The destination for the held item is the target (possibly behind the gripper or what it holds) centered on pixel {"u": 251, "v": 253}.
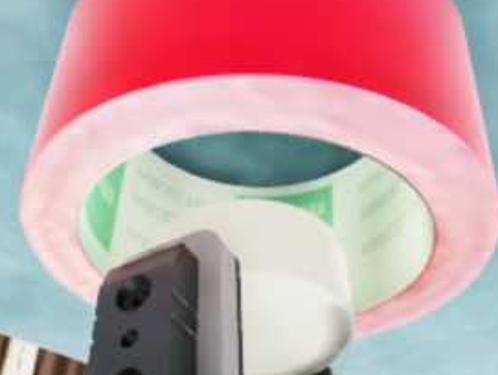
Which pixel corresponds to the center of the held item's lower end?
[245, 263]
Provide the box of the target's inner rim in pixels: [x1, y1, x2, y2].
[76, 132, 434, 330]
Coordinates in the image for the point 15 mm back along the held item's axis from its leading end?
[246, 324]
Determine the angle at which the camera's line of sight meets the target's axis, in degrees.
58°
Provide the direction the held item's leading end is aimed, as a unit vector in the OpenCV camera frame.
[0.03, -0.78, 0.63]
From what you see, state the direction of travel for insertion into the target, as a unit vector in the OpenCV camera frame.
[0.08, -0.84, 0.53]
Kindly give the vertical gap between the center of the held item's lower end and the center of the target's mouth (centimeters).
0.47 cm
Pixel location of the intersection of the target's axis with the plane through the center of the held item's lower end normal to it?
[250, 272]
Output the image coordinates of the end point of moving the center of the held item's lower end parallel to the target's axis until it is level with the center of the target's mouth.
[246, 245]
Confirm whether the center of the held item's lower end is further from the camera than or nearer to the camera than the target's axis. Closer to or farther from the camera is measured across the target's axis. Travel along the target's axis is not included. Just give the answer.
nearer
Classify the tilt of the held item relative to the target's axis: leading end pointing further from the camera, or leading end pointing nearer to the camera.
further
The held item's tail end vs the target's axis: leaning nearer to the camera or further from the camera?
nearer
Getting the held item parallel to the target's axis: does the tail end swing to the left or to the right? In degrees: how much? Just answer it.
left, 3°
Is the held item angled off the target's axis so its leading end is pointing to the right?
no
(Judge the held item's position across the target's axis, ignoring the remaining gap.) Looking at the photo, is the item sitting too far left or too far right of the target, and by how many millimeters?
Too far left, 1.1 mm
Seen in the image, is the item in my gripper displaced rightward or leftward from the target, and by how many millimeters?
Leftward, 1.1 mm
